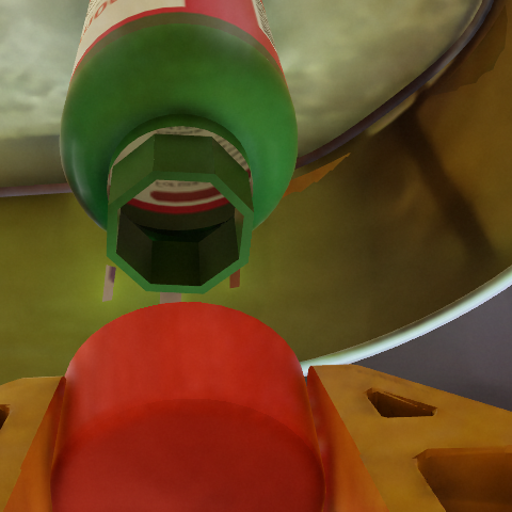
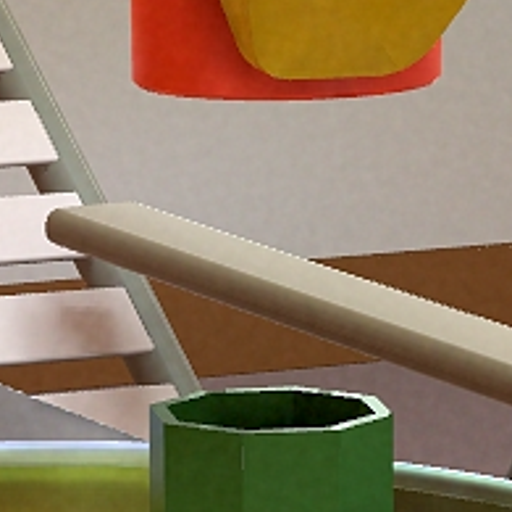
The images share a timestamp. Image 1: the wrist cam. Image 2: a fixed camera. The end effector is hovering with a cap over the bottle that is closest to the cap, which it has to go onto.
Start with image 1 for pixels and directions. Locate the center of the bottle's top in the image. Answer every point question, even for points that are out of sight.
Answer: (178, 235)
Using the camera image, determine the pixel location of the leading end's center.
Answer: (184, 396)
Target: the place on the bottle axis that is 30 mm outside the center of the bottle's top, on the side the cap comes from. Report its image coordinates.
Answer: (181, 392)
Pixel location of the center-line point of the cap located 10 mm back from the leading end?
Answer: (186, 469)
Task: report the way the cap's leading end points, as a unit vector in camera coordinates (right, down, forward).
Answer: [-0.02, -0.43, 0.90]
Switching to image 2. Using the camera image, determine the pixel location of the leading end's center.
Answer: (286, 81)
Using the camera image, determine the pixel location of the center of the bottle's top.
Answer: (270, 408)
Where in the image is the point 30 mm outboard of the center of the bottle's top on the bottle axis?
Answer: (270, 73)
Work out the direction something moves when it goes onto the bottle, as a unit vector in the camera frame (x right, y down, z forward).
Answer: [0.01, 0.98, 0.20]
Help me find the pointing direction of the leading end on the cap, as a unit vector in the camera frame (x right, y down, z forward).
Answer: [0.02, 0.98, 0.19]
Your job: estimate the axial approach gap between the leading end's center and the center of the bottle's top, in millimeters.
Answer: 29.2 mm
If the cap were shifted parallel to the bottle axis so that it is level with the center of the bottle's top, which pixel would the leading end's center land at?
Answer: (286, 407)
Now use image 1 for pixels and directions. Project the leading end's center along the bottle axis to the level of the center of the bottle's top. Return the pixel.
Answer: (180, 243)
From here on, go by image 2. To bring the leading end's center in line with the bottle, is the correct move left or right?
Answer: Left
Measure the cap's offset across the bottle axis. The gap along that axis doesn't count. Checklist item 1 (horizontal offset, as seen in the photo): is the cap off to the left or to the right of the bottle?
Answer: Right
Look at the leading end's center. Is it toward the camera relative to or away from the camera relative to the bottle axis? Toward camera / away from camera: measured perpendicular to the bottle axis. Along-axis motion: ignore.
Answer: Away
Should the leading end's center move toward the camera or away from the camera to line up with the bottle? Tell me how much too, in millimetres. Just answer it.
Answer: Toward, 0.7 mm
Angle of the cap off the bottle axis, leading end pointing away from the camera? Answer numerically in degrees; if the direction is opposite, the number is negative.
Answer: 0
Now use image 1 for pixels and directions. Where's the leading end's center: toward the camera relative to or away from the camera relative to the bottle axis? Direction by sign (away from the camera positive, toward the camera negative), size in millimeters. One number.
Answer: 1.5
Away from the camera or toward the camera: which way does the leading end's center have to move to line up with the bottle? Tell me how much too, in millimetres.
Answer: Toward, 1.5 mm
